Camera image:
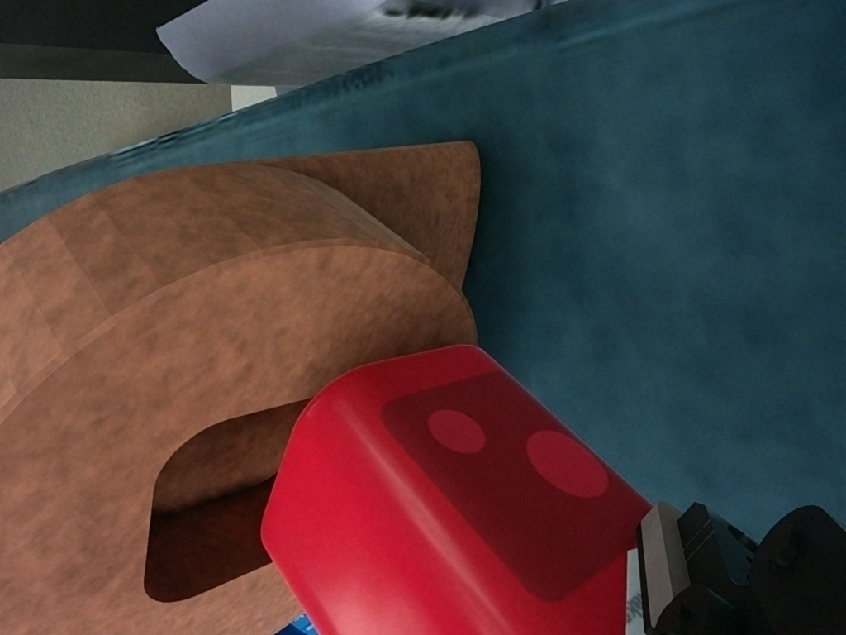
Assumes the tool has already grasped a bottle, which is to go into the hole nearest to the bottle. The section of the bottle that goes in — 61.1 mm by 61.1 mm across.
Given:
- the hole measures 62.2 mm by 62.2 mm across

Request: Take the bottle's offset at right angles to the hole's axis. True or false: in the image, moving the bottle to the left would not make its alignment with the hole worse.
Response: True
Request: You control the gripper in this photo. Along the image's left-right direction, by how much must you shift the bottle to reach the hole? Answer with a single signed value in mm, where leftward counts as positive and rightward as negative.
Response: +29.4 mm
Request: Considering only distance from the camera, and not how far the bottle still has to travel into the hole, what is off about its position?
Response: It is too close to the camera
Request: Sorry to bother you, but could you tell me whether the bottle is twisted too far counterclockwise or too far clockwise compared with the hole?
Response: Clockwise
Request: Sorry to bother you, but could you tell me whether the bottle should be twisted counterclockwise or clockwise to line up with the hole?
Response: Counterclockwise
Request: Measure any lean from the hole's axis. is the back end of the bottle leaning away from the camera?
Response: yes
